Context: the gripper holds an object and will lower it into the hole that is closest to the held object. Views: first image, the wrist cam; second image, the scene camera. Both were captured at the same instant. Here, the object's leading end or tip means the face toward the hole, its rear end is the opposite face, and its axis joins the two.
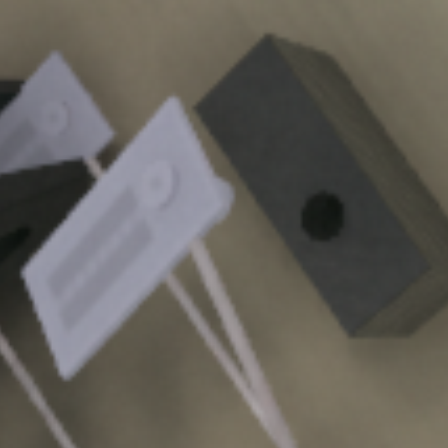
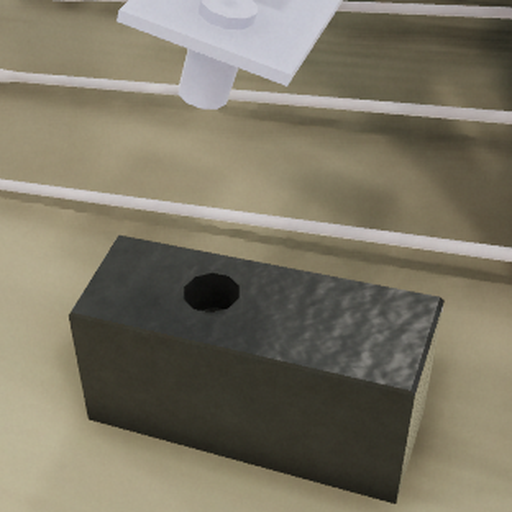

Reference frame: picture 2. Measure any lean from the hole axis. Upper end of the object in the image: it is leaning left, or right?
right

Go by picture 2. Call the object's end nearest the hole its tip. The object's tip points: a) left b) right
a

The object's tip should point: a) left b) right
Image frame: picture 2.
b
